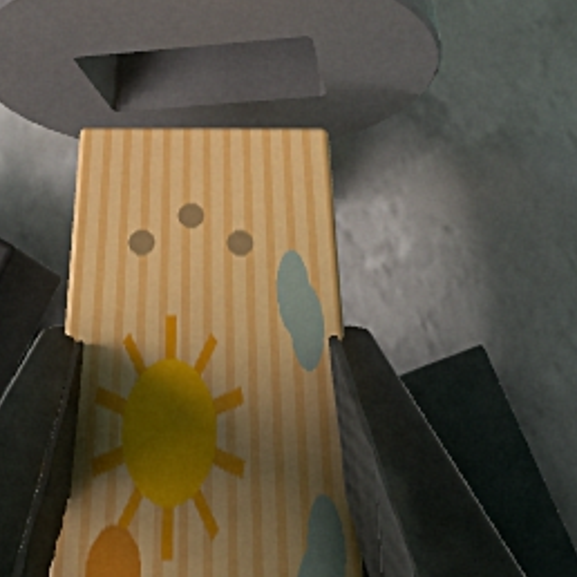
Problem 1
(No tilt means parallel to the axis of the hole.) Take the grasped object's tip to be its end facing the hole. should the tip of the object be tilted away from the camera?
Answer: yes
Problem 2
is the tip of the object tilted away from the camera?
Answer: no
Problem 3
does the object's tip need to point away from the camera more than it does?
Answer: yes
